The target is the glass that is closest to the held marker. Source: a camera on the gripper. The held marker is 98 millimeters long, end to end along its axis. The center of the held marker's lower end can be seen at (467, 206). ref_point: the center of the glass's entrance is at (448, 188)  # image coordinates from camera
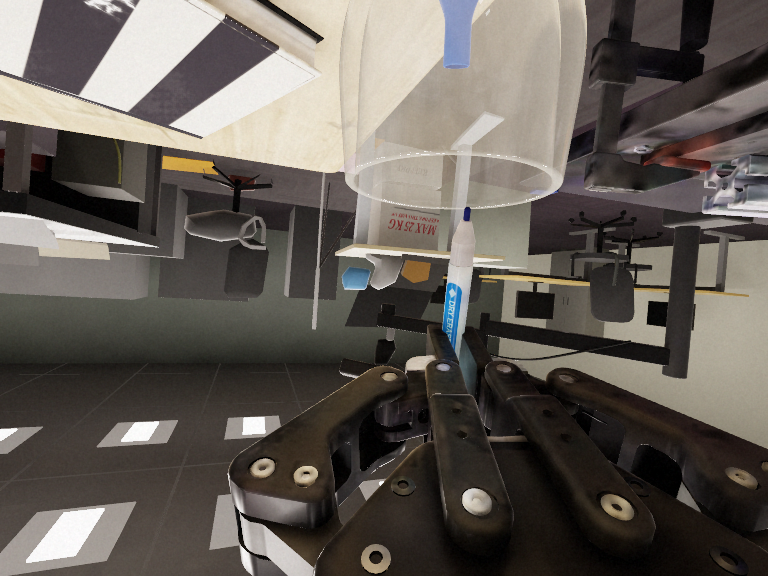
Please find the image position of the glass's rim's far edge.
(449, 208)
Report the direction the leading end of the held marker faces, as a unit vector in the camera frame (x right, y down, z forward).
[0.01, -0.89, -0.45]
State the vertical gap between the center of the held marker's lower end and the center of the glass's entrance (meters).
0.0074
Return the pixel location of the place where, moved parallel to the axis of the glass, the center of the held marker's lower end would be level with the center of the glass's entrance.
(469, 186)
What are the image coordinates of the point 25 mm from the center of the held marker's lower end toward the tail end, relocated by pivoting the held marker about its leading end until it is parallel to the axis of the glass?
(463, 275)
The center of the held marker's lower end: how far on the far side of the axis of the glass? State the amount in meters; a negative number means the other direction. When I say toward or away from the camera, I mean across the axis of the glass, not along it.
-0.0033
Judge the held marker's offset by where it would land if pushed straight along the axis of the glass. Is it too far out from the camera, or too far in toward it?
Too far in toward the camera, 3.3 mm.
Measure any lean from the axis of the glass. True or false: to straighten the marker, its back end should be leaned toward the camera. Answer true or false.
true
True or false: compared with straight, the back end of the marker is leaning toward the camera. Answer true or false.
false
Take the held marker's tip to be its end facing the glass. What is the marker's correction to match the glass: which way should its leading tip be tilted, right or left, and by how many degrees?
Left, 3 degrees
